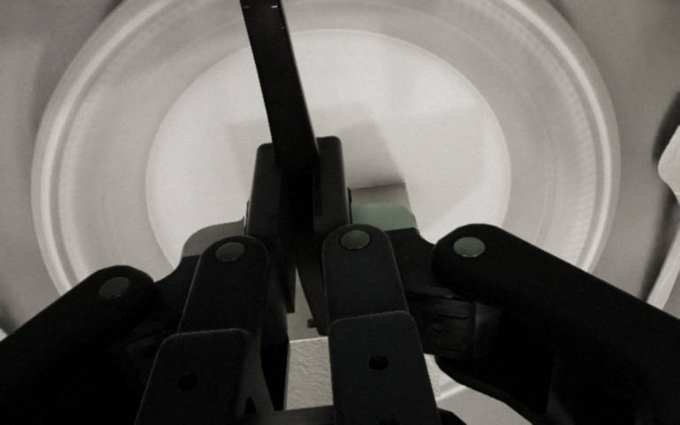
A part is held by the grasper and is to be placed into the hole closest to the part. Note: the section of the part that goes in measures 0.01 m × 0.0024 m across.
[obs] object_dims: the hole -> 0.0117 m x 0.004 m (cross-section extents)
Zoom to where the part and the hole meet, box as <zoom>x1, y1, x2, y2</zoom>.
<zoom>280, 240, 450, 410</zoom>
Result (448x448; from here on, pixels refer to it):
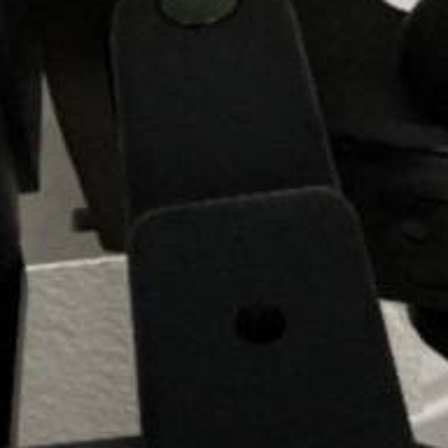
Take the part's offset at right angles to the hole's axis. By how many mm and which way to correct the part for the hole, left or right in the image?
1 mm left
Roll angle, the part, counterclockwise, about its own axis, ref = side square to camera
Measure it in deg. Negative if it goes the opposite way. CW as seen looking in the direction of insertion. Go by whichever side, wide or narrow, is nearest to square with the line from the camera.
-19
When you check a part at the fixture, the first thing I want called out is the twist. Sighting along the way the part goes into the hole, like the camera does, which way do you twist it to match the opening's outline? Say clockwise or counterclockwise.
counterclockwise
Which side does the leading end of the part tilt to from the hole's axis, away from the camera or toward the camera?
Away
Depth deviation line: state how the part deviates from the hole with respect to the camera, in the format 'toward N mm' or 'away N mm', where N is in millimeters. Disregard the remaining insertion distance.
toward 8 mm
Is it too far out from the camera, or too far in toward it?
Too far in toward the camera, 8 mm.
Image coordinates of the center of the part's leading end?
(137, 250)
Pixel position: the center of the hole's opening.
(120, 216)
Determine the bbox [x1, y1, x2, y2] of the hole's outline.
[71, 198, 169, 234]
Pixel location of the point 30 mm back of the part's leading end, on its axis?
(99, 78)
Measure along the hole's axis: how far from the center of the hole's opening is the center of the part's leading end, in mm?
2 mm
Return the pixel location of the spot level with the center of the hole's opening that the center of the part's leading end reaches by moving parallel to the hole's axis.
(140, 265)
